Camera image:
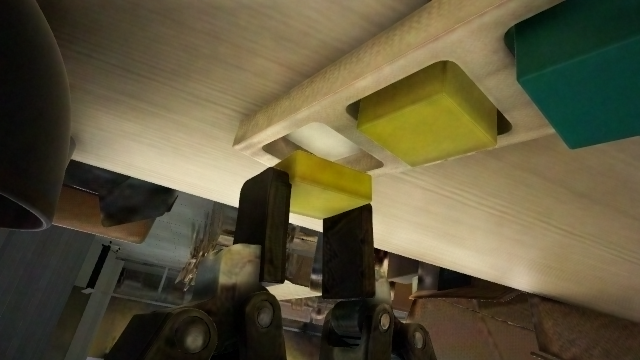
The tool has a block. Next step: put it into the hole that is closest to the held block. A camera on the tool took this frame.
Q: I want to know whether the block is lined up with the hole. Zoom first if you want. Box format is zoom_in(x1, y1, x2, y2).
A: zoom_in(170, 10, 400, 240)
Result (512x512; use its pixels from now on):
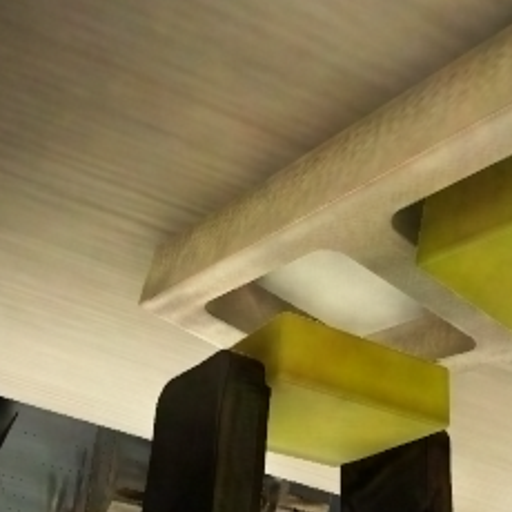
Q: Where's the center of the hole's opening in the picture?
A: x=337, y=326
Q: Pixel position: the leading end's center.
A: x=315, y=369
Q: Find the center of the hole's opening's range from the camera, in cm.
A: 15.2 cm
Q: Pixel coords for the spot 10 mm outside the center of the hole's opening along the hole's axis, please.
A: x=328, y=374
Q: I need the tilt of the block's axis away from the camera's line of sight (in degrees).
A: 67 degrees
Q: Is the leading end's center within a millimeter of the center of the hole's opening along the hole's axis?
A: No
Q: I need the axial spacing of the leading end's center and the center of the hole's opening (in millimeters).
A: 14.5 mm
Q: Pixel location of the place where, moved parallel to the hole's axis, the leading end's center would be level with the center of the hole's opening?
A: x=331, y=295
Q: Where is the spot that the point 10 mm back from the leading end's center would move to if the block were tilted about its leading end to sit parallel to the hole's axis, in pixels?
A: x=304, y=423
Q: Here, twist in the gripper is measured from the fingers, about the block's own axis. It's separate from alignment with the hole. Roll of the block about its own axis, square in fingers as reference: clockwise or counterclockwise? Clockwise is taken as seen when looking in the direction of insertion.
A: Counterclockwise
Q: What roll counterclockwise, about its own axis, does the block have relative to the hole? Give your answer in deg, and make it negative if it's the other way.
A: 6
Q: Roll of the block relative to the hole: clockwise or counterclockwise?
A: Counterclockwise
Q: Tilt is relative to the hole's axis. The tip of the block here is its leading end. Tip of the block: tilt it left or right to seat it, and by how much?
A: Right by 8°
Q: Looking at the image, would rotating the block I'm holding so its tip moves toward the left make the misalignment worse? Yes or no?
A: Yes
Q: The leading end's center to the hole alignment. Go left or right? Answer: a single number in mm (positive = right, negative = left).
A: 2.3
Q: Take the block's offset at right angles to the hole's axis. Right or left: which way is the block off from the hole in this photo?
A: It's off to the left.
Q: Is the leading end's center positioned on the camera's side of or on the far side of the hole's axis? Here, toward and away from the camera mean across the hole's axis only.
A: Camera's side
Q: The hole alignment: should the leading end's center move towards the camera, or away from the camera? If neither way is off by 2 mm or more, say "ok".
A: Away
